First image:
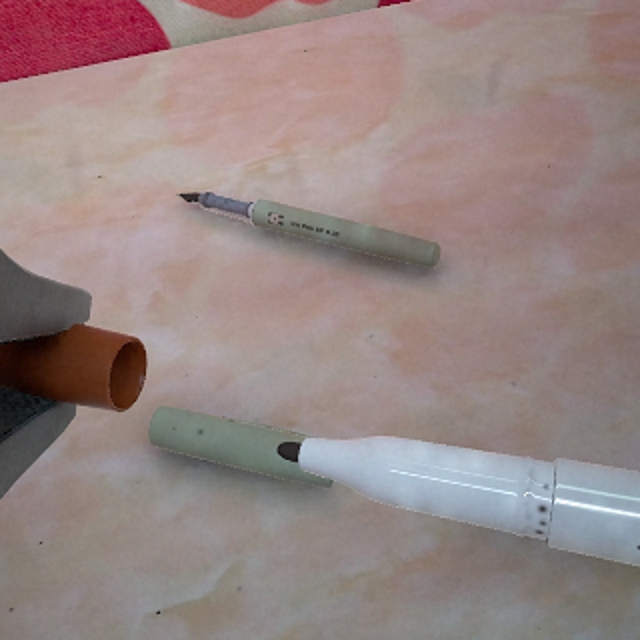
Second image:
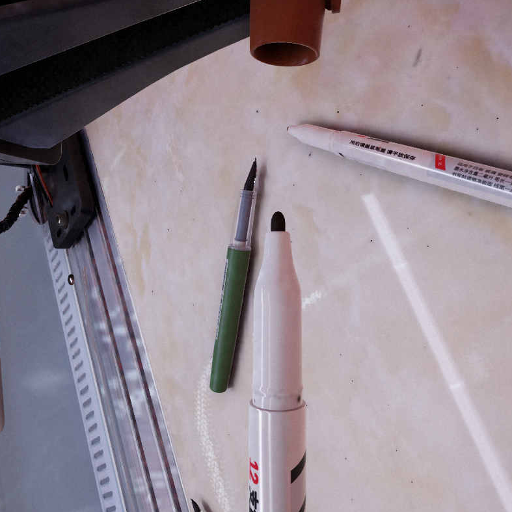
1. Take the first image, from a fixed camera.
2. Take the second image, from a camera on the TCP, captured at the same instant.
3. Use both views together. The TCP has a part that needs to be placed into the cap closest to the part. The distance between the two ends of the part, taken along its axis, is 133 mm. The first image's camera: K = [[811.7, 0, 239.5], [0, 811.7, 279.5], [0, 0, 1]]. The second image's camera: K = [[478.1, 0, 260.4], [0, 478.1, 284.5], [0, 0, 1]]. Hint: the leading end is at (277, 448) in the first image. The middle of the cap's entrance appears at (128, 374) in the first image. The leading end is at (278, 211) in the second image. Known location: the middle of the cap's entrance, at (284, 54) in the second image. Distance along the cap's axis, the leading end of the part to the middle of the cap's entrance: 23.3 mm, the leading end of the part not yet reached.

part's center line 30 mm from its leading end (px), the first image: (524, 496)
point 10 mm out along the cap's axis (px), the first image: (191, 388)
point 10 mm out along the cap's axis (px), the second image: (280, 122)
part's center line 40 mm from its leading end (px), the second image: (277, 442)
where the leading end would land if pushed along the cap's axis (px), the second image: (286, 67)
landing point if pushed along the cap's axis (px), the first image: (122, 412)
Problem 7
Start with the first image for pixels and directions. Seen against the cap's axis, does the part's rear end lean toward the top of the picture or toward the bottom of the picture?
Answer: up
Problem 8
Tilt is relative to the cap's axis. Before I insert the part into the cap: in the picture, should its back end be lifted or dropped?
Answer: Dropped
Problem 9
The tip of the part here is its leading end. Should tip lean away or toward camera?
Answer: away
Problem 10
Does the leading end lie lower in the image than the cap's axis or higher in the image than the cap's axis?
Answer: lower
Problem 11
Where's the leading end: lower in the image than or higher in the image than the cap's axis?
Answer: lower
